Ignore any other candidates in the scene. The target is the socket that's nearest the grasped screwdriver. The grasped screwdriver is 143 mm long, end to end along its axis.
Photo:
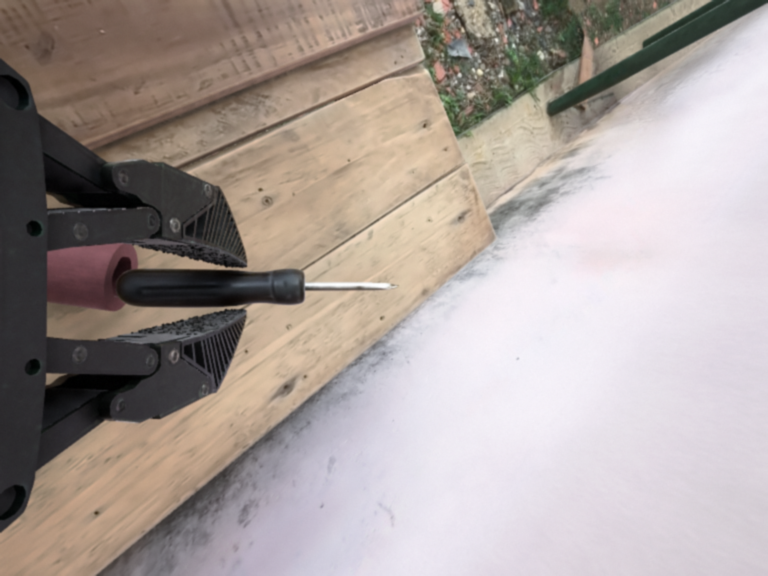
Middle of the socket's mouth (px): x=122, y=277
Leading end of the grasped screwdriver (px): x=117, y=287
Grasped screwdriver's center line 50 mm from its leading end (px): x=225, y=287
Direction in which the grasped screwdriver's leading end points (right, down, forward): [-0.98, 0.00, -0.18]
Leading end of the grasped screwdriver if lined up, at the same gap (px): x=128, y=278
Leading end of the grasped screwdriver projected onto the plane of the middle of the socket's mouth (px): x=111, y=286
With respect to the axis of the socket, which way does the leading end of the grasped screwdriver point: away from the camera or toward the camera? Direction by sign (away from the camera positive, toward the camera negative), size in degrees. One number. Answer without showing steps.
3
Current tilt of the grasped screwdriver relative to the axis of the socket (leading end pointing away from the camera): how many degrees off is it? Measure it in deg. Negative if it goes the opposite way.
3
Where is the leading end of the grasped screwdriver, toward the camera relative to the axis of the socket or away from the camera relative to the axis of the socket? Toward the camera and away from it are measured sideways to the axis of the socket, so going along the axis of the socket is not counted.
Toward
